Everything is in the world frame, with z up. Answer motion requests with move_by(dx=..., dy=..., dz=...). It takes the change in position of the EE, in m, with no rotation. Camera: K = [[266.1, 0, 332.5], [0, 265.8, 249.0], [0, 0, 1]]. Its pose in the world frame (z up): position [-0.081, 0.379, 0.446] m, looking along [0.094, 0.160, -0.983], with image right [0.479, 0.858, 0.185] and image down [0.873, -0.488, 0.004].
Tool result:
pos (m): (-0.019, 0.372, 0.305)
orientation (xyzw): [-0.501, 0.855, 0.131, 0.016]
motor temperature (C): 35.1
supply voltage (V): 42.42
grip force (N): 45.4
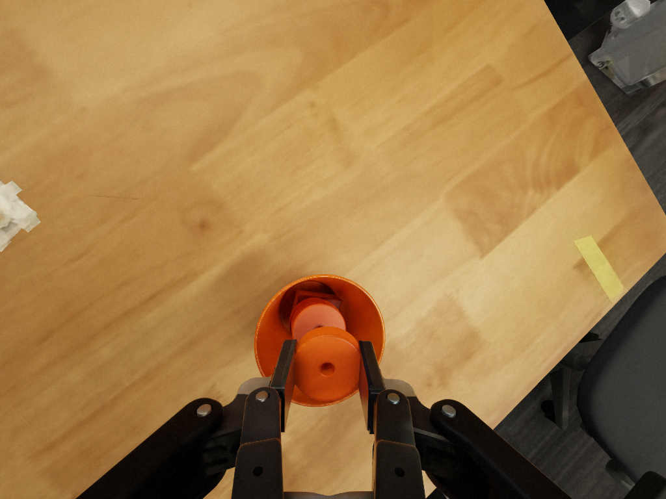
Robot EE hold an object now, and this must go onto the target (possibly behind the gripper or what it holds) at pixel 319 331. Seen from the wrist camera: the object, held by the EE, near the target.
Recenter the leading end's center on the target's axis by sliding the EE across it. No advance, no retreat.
move_by(dx=-0.003, dy=0.002, dz=0.000)
